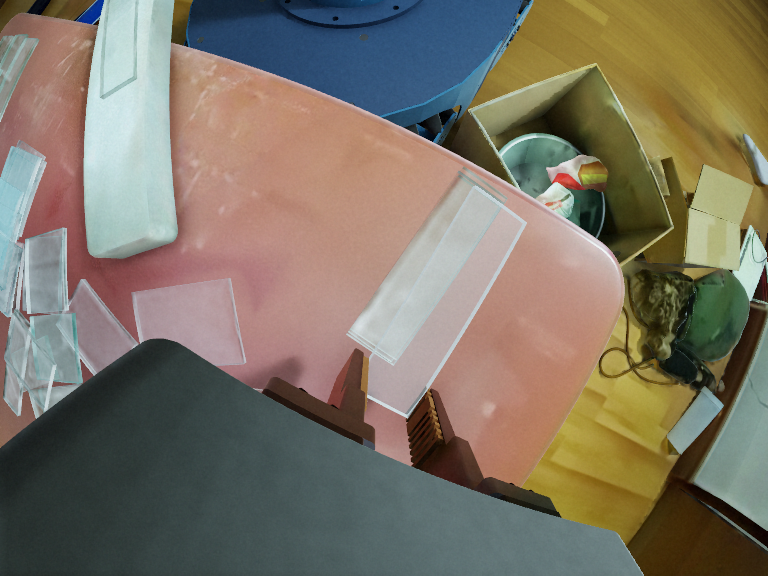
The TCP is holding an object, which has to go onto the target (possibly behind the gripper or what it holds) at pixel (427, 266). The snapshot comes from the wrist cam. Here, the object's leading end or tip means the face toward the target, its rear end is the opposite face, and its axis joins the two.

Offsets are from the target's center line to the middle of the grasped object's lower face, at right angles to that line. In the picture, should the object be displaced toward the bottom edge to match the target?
No
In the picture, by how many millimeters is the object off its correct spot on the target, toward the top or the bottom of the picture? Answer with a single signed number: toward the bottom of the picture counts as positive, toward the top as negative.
+14.8 mm
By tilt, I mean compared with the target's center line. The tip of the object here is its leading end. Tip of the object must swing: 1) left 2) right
2
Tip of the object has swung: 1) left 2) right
1
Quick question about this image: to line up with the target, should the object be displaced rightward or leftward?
It should be displaced leftward.
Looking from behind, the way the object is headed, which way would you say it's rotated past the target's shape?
Counterclockwise.
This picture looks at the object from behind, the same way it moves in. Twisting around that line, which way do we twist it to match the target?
Clockwise.
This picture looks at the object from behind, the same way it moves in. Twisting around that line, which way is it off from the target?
Counterclockwise.
